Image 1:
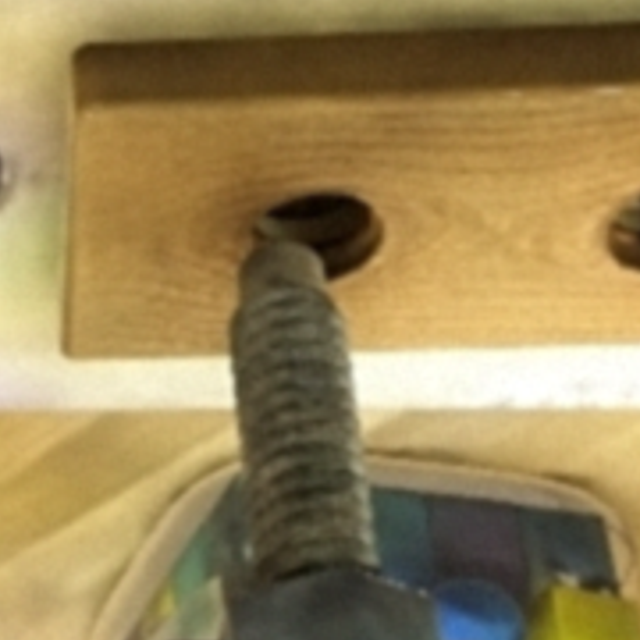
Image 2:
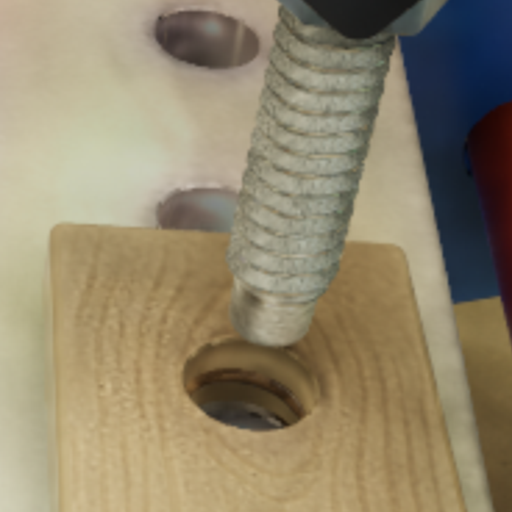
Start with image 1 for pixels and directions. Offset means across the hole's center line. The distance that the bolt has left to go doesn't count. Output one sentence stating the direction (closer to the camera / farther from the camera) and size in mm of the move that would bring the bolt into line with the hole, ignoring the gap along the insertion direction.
Move it 2.4 mm farther from the camera.
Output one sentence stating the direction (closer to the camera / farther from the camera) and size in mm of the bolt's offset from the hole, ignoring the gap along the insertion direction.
The bolt is 2.4 mm closer to the camera.
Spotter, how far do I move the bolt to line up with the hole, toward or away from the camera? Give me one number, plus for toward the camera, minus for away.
-2.4 mm
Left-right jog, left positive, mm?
-3.8 mm
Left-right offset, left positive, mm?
3.8 mm
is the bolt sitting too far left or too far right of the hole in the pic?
too far left
